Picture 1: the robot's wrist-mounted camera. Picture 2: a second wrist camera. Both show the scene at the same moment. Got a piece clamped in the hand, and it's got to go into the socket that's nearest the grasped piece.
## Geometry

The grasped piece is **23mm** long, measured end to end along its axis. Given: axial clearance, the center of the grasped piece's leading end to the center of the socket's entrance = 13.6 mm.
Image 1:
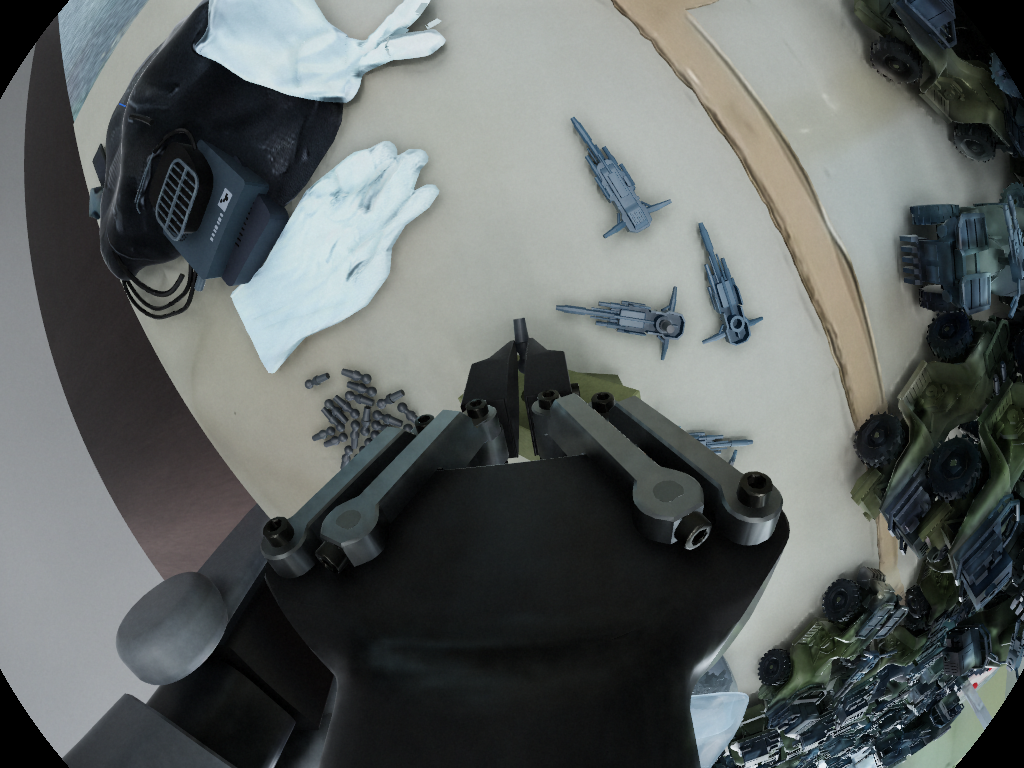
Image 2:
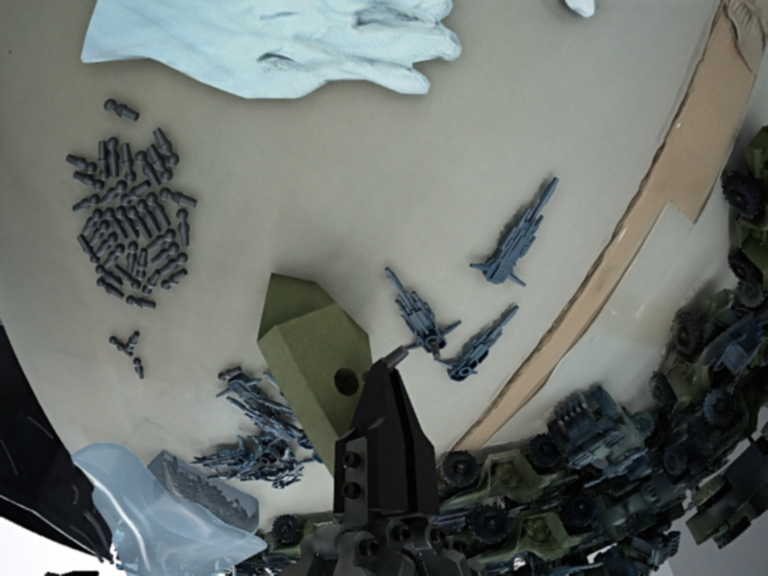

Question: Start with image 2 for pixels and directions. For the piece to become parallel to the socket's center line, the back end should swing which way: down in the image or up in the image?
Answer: Down

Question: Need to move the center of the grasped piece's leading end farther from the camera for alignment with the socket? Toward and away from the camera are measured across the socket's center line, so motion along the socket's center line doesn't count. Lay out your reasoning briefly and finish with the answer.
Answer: Image 2: leading end at x=364, y=382, socket at x=346, y=381
Image 1: leading end at x=527, y=374, socket at x=535, y=392
Let g be the gap along the axis, d the offset away from image 2's camera, and s the offset downward in image 2
s ≈ 3.4 mm
In image 2 it looks 6.3 mm out along the axis: 0.6 g + 0.8 d - 0.01 s = 6.3
In image 1 it looks -0.4 mm across the axis (right is positive): 0.88 d + 0.48 s = -0.4
Solving: g = 13.6 mm, d = -2.3 mm
=> Yes

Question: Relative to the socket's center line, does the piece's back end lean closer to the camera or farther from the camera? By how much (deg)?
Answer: 22° farther

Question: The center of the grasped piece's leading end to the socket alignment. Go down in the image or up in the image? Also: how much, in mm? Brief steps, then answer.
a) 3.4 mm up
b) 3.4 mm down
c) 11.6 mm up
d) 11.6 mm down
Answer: Leading end at x=364, y=382, socket at x=346, y=381
Gap along the axis ≈ 13.6 mm
Pushed straight in, it lands at x=346, y=390
Its miss has a component of 7.6 px down in the image
Scale that way ≈ 2.24 px/mm
Offset = 7.6 / 2.24 = 3.4 mm
=> a
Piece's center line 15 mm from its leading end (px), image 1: x=521, y=338
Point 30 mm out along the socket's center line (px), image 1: x=513, y=336
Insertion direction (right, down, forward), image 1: [0.32, 0.76, 0.57]
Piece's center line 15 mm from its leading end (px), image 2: x=390, y=361
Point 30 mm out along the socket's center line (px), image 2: x=389, y=362
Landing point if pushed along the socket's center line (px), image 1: x=536, y=398

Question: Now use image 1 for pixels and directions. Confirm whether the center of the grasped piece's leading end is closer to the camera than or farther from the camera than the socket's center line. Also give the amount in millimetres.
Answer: 4.0 mm closer

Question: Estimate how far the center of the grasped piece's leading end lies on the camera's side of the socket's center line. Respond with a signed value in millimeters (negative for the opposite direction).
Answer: 4.0
